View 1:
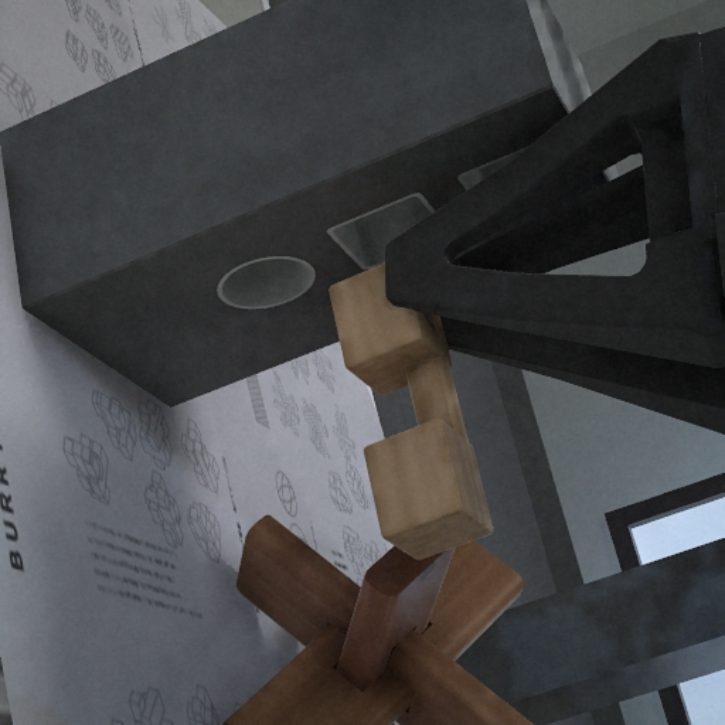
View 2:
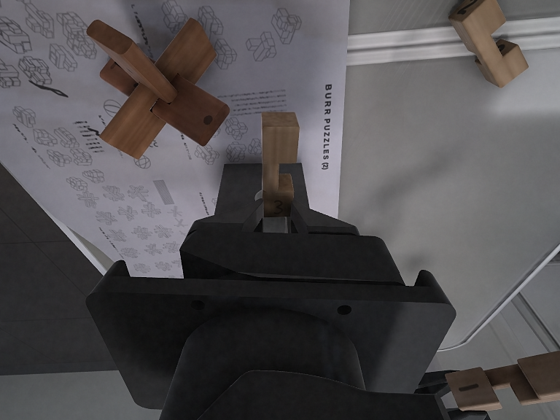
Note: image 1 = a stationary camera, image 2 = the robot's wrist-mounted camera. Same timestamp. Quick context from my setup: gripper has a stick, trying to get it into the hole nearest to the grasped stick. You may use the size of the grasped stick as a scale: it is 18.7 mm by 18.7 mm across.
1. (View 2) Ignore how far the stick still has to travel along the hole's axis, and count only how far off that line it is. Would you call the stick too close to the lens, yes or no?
No
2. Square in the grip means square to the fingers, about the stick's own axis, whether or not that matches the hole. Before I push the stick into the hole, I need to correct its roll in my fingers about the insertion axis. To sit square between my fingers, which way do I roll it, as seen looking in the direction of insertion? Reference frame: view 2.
Clockwise
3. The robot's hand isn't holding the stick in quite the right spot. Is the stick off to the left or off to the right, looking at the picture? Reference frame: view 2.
It's off to the right.
